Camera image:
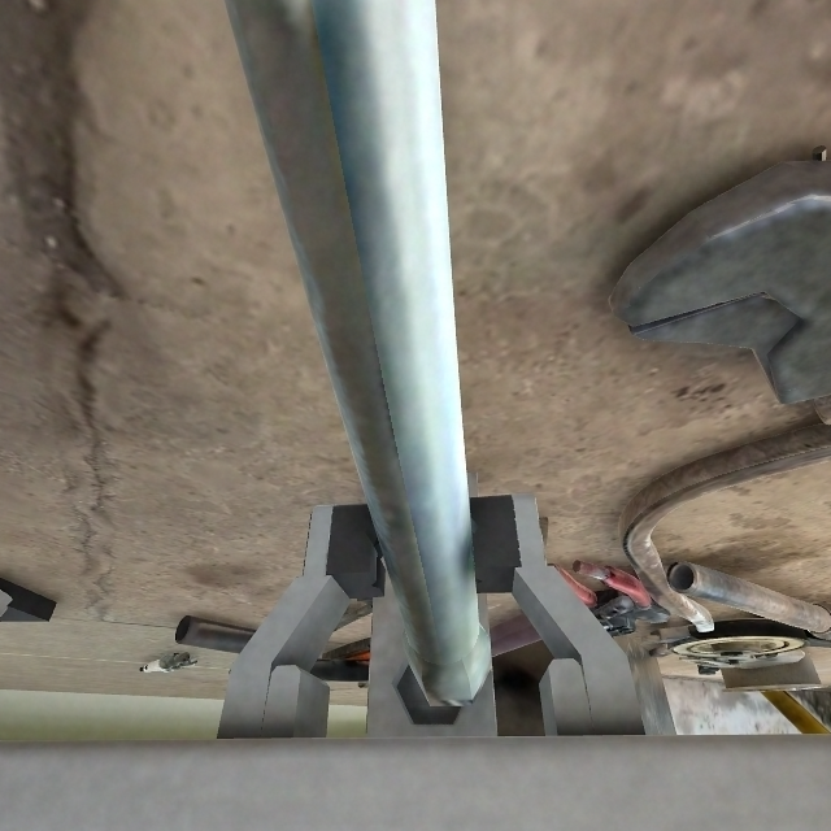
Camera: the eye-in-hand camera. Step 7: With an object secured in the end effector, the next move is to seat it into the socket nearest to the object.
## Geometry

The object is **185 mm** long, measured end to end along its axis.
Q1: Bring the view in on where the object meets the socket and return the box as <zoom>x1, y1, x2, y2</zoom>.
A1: <zoom>310, 470, 590, 750</zoom>
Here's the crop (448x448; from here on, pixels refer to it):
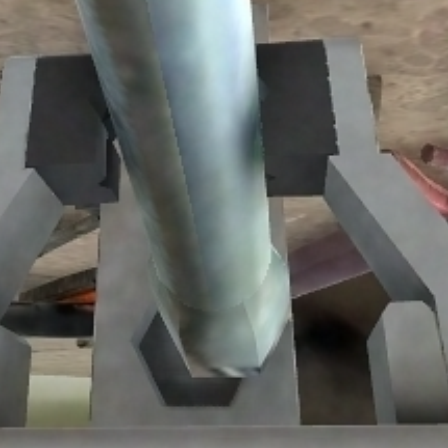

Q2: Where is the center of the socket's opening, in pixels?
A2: (194, 339)

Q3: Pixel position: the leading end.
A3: (225, 316)

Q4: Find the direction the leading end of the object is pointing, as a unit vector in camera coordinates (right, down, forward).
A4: [0.12, 0.75, 0.65]

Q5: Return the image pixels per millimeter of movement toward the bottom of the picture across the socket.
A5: 4.7

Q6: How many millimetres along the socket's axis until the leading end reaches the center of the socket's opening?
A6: Can't tell exactly when looking along the axis: about 21 to 44 mm. A side view would help.

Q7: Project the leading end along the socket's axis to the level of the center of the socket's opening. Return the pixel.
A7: (233, 334)

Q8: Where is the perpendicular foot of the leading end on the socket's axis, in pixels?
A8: (182, 322)

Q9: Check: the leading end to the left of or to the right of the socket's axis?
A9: right

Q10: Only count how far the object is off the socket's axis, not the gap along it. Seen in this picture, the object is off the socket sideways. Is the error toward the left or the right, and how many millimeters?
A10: Toward the right, 9 mm

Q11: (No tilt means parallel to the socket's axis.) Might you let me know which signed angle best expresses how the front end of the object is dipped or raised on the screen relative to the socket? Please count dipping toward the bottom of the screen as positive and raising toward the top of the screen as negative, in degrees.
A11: +13.2°

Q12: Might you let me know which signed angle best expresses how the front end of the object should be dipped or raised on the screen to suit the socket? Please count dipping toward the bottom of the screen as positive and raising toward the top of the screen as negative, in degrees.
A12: -13.2°

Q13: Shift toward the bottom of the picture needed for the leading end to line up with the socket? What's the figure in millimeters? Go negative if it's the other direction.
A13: 1

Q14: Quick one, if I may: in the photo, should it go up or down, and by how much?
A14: Down, 1 mm
